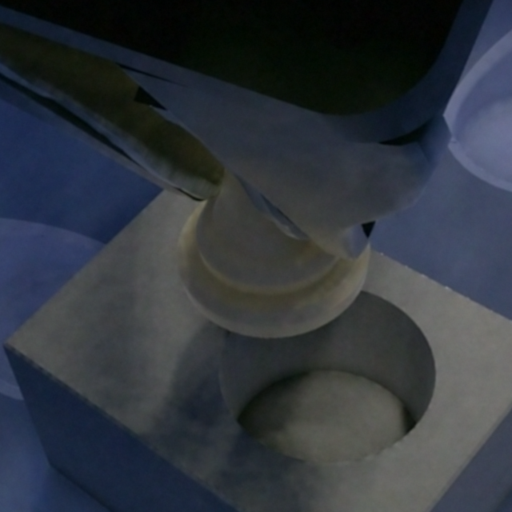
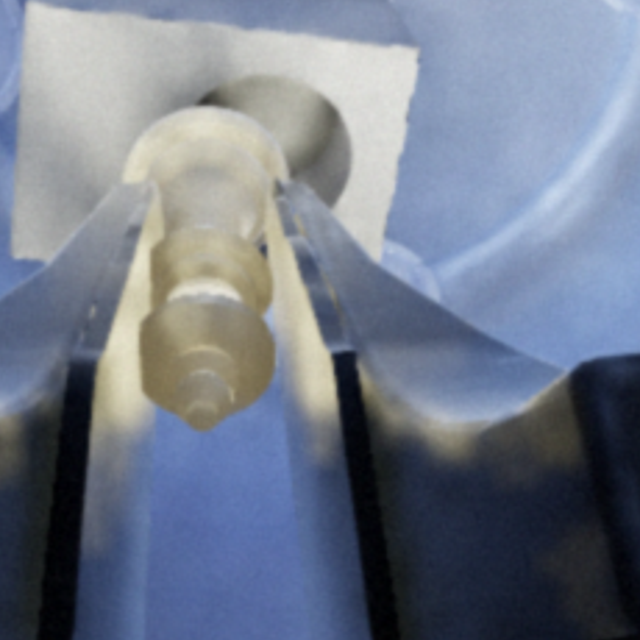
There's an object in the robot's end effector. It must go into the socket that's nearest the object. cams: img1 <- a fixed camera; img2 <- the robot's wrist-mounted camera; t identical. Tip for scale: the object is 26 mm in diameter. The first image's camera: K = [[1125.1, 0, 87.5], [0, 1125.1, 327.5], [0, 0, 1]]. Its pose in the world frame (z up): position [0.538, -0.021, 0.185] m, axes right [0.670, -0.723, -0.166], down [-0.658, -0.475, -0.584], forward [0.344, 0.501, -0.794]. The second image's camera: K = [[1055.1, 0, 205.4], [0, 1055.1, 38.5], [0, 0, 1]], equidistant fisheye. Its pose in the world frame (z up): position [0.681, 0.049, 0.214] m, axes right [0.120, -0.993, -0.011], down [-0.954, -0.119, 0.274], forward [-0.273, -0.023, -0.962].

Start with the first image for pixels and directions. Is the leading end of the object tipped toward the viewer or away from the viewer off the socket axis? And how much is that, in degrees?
1 degree away
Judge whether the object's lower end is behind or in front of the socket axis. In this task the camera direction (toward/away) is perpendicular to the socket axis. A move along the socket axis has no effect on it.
Behind
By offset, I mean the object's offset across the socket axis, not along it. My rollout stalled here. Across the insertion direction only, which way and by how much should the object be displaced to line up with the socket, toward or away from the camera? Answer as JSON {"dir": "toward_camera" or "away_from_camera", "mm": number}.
{"dir": "toward_camera", "mm": 7.2}
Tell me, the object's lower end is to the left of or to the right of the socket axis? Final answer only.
Left
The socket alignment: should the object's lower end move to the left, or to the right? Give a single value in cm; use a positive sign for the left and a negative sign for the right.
-0.69
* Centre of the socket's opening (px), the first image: (325, 368)
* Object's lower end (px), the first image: (272, 262)
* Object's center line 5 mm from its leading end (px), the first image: (271, 239)
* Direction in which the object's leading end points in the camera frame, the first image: [0.17, 0.57, 0.80]
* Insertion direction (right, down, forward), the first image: [0.17, 0.58, 0.79]
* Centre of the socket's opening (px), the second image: (263, 159)
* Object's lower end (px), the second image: (206, 182)
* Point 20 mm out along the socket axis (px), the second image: (268, 208)
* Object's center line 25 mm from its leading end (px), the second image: (205, 258)
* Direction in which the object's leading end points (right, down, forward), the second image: [0.01, -0.29, 0.96]
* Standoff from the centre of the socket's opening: 1.59 cm
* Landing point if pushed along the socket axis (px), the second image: (207, 144)
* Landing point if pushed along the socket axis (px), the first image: (276, 329)
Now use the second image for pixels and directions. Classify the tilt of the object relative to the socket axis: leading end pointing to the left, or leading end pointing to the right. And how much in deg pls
0 degrees
